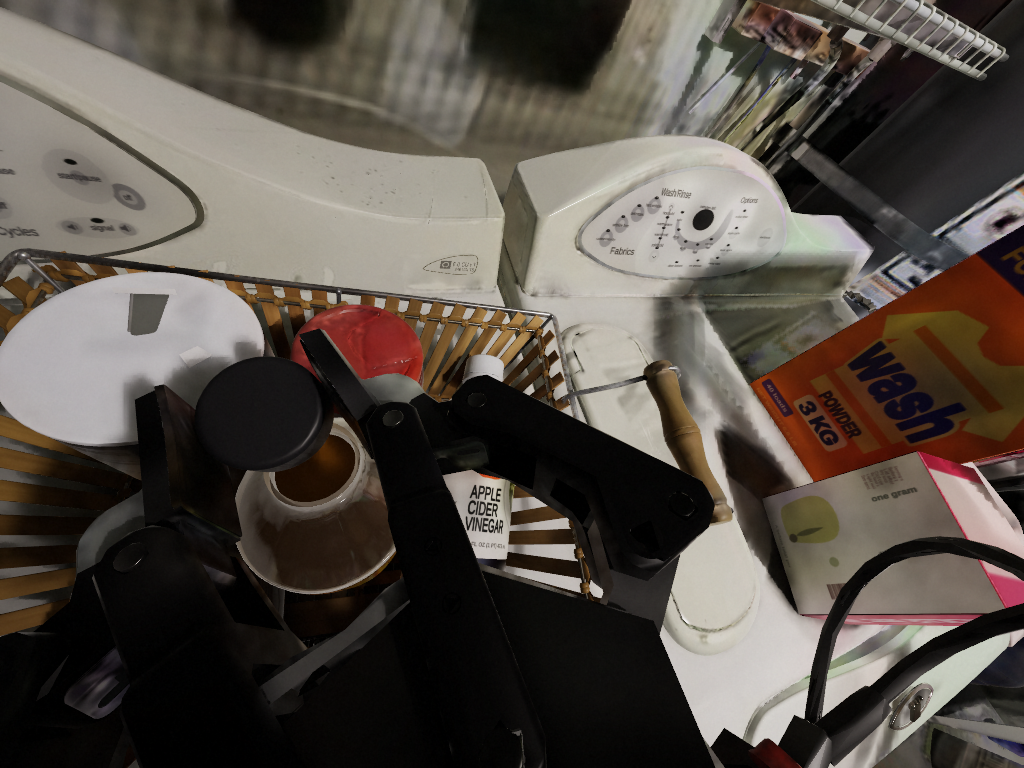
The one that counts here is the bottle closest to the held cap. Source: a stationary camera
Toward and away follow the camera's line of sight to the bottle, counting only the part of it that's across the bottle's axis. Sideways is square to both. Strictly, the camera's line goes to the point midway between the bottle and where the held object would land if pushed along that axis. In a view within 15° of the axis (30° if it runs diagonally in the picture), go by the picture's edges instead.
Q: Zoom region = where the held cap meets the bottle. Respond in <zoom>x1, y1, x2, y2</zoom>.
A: <zoom>160, 310, 440, 590</zoom>
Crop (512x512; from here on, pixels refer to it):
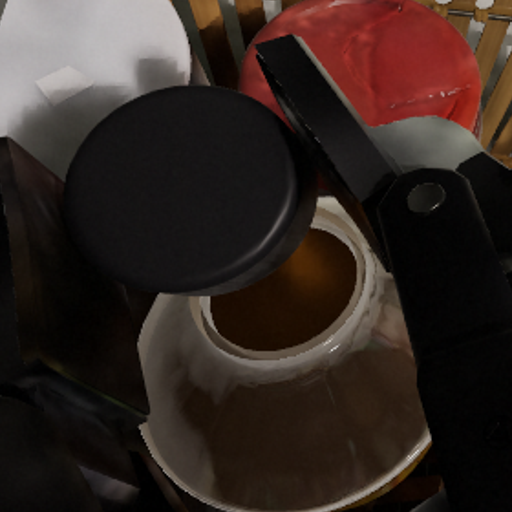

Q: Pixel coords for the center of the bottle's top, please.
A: (280,276)

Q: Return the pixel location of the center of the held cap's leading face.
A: (215,197)

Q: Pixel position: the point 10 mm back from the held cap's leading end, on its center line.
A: (195,185)

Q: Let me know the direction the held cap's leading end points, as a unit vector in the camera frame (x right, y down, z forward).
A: [-0.29, 0.25, 0.92]

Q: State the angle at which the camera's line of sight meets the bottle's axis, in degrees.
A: 20°

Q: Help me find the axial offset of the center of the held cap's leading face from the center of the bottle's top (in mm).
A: 7.6 mm

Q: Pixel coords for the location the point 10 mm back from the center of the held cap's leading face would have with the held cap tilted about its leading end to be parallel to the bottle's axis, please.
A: (200,169)

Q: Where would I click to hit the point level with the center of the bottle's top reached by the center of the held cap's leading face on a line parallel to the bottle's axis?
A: (225,216)

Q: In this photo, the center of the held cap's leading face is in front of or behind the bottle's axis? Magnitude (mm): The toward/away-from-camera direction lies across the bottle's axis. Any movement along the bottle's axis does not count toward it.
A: Behind, 13.7 mm

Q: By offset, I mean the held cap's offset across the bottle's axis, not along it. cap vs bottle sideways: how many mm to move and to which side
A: 3.0 mm, right

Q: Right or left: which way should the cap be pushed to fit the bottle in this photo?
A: It should be pushed to the right.

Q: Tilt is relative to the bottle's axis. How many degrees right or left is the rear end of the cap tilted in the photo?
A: 8° left.

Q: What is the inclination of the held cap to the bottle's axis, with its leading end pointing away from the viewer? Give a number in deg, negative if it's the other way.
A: 12

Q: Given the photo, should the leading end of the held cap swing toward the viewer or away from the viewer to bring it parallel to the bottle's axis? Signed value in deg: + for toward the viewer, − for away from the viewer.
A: 12
